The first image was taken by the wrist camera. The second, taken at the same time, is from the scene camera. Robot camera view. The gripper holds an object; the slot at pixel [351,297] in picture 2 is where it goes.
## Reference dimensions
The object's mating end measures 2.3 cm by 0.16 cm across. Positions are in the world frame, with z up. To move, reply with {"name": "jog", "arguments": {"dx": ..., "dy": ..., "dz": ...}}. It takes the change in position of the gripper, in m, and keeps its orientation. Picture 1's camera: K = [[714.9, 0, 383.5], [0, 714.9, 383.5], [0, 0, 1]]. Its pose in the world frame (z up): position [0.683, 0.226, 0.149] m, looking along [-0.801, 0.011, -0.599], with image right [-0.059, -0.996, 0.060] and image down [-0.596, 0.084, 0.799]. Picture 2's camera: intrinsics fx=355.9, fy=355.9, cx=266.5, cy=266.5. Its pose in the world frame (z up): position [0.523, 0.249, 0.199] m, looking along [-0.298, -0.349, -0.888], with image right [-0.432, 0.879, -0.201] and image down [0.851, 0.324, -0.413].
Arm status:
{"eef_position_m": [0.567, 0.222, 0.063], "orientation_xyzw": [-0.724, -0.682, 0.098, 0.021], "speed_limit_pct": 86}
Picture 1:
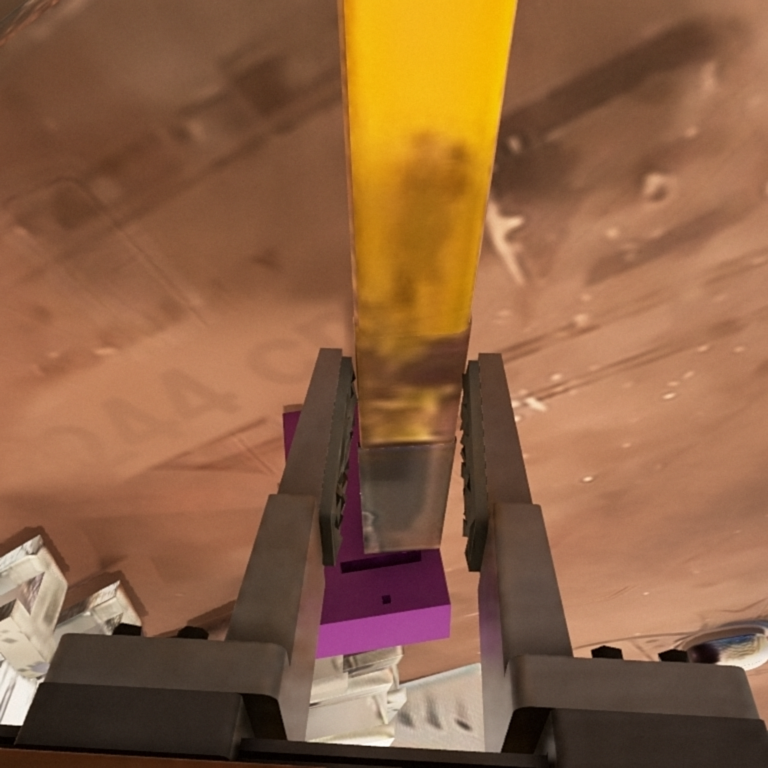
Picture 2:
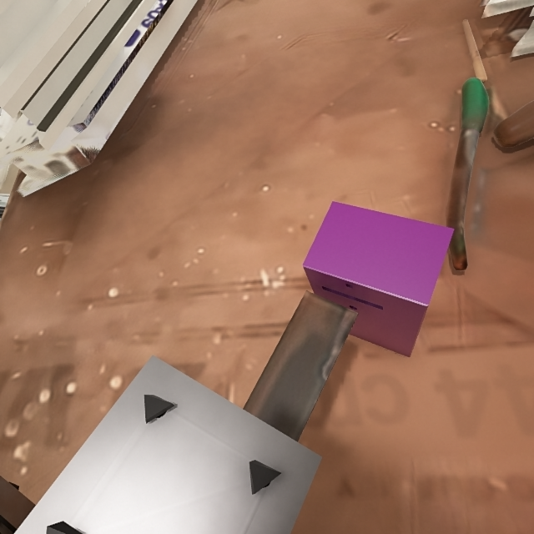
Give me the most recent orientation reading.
[-0.724, -0.682, 0.098, 0.021]
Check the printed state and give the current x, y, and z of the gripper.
[0.567, 0.222, 0.063]
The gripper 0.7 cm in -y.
{"name": "jog", "arguments": {"dx": 0.000, "dy": -0.007, "dz": 0.000}}
